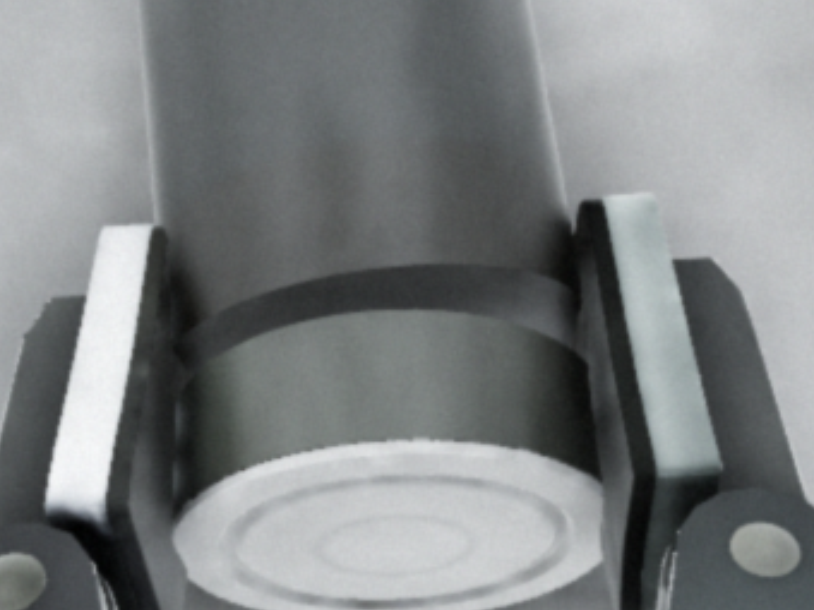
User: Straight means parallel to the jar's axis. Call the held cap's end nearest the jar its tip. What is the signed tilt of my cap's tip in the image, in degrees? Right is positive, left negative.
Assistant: 4.2°
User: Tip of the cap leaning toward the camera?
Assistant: No
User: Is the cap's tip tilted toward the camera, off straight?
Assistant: No.
